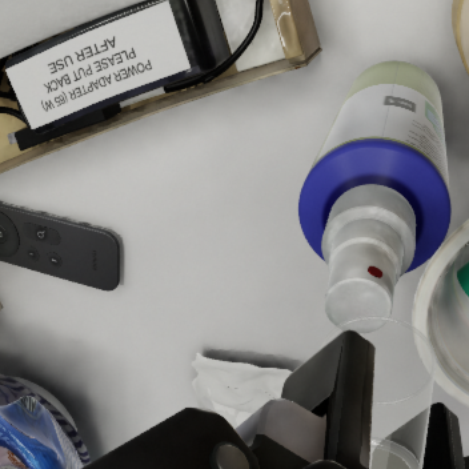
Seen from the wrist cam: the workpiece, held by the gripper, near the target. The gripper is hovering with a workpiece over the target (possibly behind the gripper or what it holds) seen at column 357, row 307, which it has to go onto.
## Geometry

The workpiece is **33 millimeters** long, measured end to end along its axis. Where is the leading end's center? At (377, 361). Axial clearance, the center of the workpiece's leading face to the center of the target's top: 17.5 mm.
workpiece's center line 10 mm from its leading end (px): (374, 392)
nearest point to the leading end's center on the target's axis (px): (350, 351)
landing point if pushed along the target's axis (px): (381, 317)
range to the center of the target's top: 14.8 cm
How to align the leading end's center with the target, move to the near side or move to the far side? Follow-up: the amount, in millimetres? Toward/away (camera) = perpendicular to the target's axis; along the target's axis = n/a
2.0 mm to the near side
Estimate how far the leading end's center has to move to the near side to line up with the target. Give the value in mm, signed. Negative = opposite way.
2.0
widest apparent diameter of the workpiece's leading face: 118 px
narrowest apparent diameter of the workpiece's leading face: 88 px
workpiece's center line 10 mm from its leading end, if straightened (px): (374, 391)
